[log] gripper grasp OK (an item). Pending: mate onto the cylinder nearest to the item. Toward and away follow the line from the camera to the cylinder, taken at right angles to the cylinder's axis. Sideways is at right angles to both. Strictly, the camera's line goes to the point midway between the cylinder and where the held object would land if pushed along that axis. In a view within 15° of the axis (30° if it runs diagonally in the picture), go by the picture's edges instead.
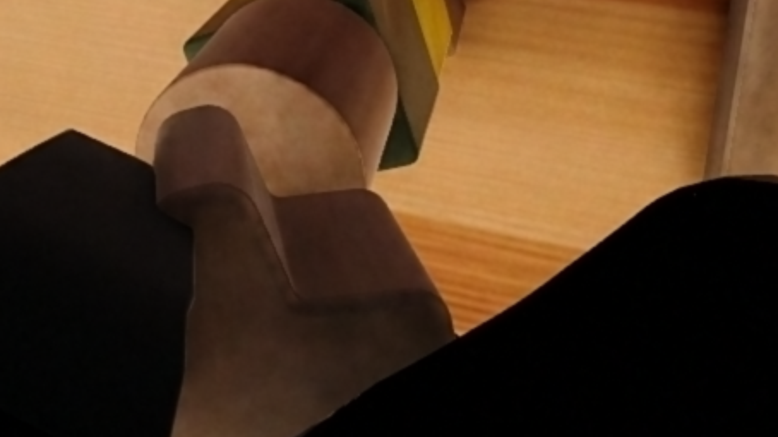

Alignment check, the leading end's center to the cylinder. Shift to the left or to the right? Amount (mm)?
left, 3.1 mm
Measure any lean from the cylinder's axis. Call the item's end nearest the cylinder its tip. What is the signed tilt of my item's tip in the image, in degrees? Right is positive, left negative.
-13°
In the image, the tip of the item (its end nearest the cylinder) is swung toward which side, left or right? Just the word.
left
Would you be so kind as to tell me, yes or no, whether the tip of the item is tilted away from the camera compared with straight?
Yes
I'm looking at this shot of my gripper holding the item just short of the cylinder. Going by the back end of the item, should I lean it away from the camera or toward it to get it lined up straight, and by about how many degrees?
Away from the camera, 17°
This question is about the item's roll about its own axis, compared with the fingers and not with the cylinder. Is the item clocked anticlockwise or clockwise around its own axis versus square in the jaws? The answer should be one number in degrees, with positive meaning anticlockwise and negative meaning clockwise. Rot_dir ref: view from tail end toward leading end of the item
1
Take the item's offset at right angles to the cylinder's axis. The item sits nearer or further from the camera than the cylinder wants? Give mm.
Nearer, 3.0 mm.
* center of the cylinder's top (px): (244, 179)
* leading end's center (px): (231, 259)
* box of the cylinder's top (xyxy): [133, 65, 366, 283]
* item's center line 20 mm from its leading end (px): (244, 356)
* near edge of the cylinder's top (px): (301, 81)
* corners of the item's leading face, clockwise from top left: (183, 85), (413, 213), (274, 411), (58, 302)
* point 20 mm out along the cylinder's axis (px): (191, 266)
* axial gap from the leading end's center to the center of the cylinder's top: 19.4 mm
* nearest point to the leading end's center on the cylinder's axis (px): (193, 263)
